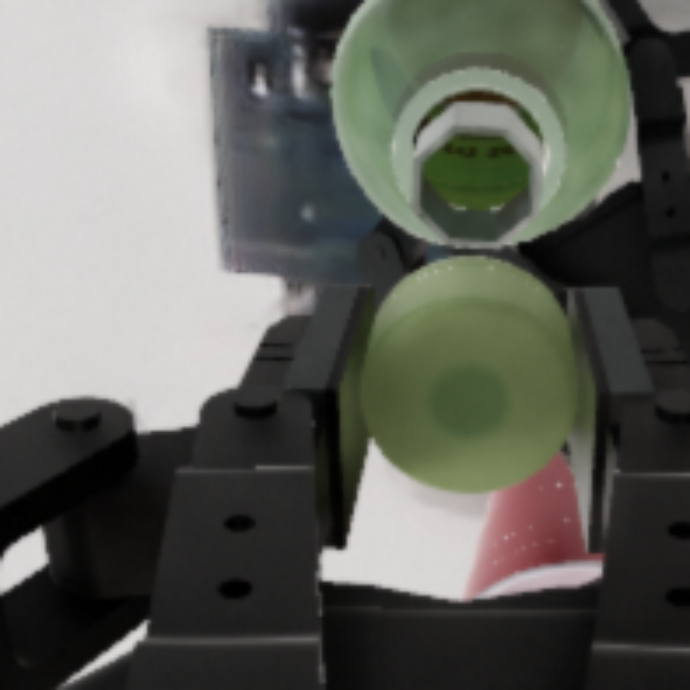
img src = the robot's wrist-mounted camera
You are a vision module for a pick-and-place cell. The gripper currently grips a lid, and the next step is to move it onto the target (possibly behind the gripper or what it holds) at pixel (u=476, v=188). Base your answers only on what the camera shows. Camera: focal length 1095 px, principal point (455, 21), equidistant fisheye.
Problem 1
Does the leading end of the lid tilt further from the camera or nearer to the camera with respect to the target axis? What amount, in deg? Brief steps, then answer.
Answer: Leading end at (470, 352)
10 mm back along its center line: (469, 378)
If it were straight, that would be at (469, 387)
The difference has a component of 8.4 px nearer to the camera
At about 6.24 px/mm, that's 8.4 / 6.24 = 1.3 mm
Its back end leans asin(1.3 / 10) = 7° that way, so its leading end points further from the camera
Final answer: 7° further

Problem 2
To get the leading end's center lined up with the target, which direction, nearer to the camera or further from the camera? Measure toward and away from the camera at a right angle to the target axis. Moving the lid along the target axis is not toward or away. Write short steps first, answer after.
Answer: Leading end at (470, 352), target at (476, 188)
Gap along the axis ≈ 36.8 mm
Pushed straight on, it lands at (475, 249)
Its miss has a component of 61.0 px further from the camera
Scale that way ≈ 5.32 px/mm
Offset = 61.0 / 5.32 = 11.5 mm
Final answer: Nearer
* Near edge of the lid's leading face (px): (475, 256)
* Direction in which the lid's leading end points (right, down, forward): [0.03, -0.07, 1.00]
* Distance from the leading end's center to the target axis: 11.5 mm
